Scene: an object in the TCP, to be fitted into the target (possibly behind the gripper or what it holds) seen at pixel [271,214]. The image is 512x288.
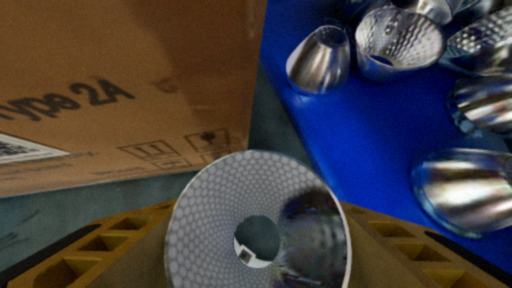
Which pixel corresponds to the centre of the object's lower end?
(257, 239)
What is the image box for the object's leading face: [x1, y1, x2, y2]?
[230, 212, 283, 272]
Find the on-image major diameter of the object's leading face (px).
60
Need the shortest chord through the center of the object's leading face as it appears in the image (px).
53
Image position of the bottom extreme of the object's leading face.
(257, 272)
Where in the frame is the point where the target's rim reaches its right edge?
(312, 214)
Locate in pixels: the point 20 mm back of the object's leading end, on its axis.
(257, 234)
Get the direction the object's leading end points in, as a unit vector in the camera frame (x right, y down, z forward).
[0.00, 0.58, 0.82]
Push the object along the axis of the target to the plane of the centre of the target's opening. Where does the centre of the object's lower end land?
(254, 234)
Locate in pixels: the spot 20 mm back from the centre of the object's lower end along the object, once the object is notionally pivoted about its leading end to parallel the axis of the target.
(259, 244)
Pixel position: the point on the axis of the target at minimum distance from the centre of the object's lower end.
(278, 213)
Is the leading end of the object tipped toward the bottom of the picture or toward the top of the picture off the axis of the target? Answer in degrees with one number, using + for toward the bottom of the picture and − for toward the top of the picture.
+13
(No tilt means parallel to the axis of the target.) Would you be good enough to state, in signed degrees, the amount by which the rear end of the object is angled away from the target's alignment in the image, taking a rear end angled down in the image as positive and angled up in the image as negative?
-13°
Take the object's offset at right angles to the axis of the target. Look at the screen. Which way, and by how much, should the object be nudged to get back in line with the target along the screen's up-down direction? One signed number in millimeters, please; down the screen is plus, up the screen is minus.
-15.2 mm
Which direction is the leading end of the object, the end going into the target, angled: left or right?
right
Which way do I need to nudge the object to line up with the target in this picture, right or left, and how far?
Right, 14.2 mm
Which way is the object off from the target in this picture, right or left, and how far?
Left, 14.2 mm
